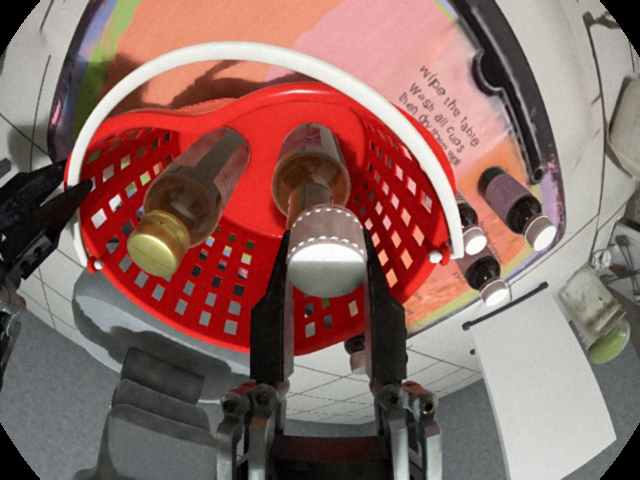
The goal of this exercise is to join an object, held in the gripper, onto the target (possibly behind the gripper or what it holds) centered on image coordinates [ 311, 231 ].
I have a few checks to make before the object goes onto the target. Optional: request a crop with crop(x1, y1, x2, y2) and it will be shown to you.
crop(250, 170, 390, 310)
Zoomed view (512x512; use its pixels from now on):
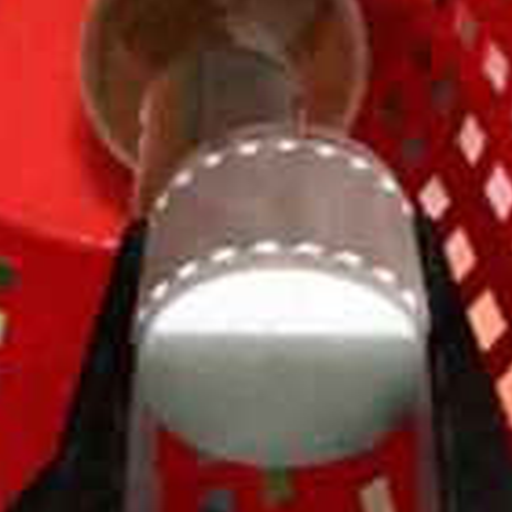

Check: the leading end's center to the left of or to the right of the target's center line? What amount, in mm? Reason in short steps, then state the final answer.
Leading end at (282, 227), target at (223, 223)
Gap along the axis ≈ 5.6 mm
Pushed straight on, it lands at (280, 199)
Its miss has a component of 57.5 px right
Scale that way ≈ 7.78 px/mm
Offset = 57.5 / 7.78 = 7.4 mm
Final answer: Right, 7.4 mm

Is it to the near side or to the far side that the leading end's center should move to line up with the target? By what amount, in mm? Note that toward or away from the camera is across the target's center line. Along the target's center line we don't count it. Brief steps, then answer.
Leading end at (282, 227), target at (223, 223)
Gap along the axis ≈ 5.6 mm
Pushed straight on, it lands at (280, 199)
Its miss has a component of 20.5 px to the near side
Scale that way ≈ 6.18 px/mm
Offset = 20.5 / 6.18 = 3.3 mm
Final answer: Far side, 3.3 mm

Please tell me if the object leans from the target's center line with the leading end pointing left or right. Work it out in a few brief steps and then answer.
Leading end at (282, 227)
20 mm back along its center line: (281, 343)
If it were straight, that would be at (293, 343)
The difference has a component of 11.4 px left
At about 9.38 px/mm, that's 11.4 / 9.38 = 1.2 mm
Its rear end leans asin(1.2 / 20) = 3° that way, so its leading end points right
Final answer: Right

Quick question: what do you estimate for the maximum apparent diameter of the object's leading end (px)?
251 px

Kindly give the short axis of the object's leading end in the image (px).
198 px

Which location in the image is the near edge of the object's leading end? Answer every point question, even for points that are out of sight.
(279, 119)

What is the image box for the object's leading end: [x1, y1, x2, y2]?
[156, 119, 407, 318]

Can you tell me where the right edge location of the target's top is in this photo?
(317, 218)

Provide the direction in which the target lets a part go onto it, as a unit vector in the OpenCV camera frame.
[-0.03, -0.64, 0.76]

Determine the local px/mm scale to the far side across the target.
6.1
